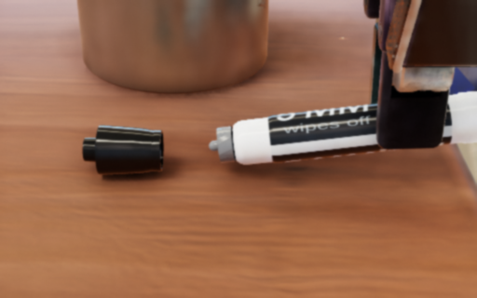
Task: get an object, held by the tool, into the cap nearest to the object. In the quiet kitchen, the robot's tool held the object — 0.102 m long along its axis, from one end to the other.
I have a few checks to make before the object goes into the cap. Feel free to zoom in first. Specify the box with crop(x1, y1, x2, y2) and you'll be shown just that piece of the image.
crop(110, 40, 320, 250)
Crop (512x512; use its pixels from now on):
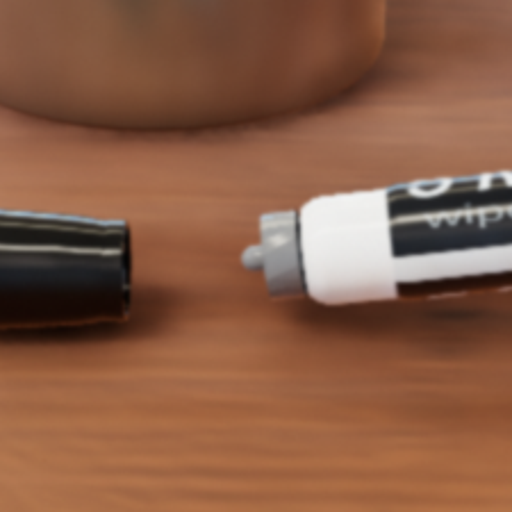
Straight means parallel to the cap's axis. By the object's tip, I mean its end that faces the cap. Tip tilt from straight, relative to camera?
6° away from the camera.
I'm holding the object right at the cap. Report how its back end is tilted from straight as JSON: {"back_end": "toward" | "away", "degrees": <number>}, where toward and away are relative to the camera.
{"back_end": "toward", "degrees": 6}
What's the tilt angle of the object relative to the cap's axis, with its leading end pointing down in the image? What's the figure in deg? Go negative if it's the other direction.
7
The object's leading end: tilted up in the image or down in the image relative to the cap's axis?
down
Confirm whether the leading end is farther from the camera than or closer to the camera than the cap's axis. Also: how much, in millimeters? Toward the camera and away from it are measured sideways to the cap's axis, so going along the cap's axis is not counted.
Hard to tell from this view: probably between 4.0 mm closer and 14.0 mm farther. I'd look again from closer, or from another side.
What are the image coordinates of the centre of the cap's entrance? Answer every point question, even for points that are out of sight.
[127, 270]
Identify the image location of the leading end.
[241, 260]
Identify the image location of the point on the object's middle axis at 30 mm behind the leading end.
[439, 237]
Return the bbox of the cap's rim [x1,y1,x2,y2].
[123, 225, 130, 316]
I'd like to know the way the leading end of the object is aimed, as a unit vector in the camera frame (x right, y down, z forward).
[-0.99, 0.11, 0.08]
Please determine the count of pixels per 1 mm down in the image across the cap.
6.6
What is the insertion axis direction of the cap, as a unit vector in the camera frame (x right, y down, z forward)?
[-1.00, -0.02, -0.02]
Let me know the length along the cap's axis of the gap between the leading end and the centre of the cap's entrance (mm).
17.3 mm
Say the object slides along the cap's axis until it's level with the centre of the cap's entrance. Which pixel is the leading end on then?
[126, 258]
